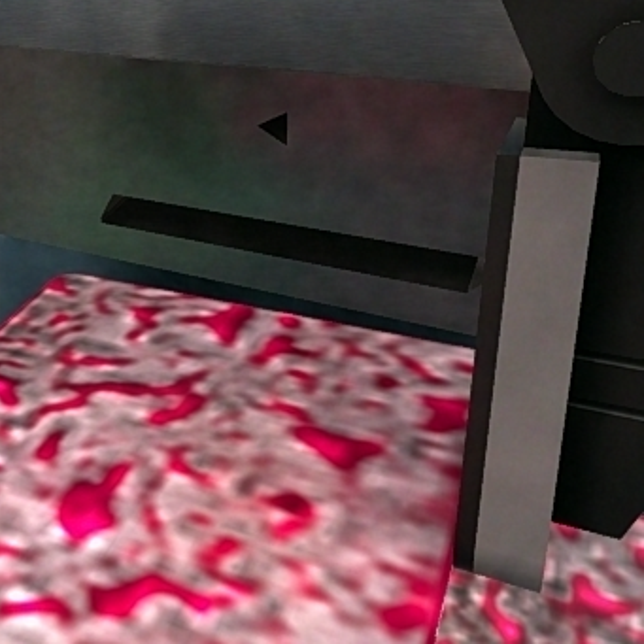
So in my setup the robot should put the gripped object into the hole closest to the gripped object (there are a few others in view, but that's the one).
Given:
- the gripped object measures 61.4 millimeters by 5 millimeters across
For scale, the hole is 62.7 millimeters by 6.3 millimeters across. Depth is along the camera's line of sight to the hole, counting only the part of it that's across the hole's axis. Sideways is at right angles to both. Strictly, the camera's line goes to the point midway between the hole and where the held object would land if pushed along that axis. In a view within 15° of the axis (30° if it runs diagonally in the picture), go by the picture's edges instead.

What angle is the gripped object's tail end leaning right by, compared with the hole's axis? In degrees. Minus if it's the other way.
0

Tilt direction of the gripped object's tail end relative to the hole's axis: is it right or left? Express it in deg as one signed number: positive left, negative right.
0

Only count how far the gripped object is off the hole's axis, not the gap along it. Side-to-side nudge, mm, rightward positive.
-2.9 mm

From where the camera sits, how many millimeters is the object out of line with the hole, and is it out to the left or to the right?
2.9 mm, to the right

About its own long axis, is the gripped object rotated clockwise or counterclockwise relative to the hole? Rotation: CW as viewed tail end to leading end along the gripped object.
counterclockwise

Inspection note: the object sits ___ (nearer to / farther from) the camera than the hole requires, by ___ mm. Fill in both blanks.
Nearer to, 3.7 mm

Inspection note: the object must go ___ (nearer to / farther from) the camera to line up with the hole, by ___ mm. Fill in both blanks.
Farther from, 3.7 mm

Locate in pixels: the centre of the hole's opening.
(273,239)

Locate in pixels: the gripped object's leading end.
(245,314)

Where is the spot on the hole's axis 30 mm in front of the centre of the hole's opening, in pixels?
(202,338)

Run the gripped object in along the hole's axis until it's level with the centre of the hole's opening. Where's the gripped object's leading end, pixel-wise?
(300,233)
